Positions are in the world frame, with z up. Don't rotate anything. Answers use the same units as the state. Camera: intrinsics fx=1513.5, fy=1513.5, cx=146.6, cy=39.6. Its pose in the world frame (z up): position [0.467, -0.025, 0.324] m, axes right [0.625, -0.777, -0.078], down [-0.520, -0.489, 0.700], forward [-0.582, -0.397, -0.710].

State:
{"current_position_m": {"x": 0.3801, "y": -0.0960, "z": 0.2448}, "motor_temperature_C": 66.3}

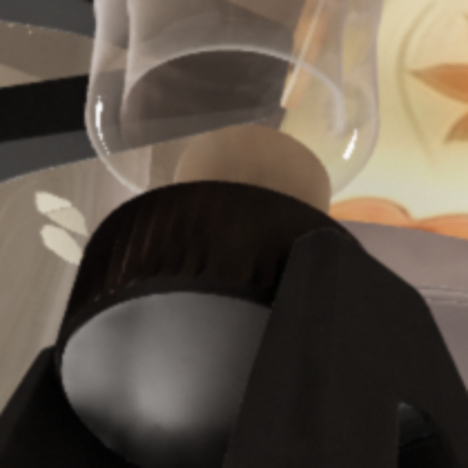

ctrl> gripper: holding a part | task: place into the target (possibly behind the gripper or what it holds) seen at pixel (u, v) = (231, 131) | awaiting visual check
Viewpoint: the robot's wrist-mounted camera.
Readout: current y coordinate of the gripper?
-0.0960
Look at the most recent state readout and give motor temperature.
66.3 C
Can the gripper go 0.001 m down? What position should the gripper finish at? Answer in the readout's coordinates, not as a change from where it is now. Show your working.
Now at {"x": 0.3801, "y": -0.0960, "z": 0.2448}
Move by {"x": 0.0000, "y": 0.0000, "z": -0.0010}
x: 0.3801 + 0.0000 = 0.3801
y: -0.0960 + 0.0000 = -0.0960
z: 0.2448 - 0.0010 = 0.2438
Answer: {"x": 0.3801, "y": -0.0960, "z": 0.2438}
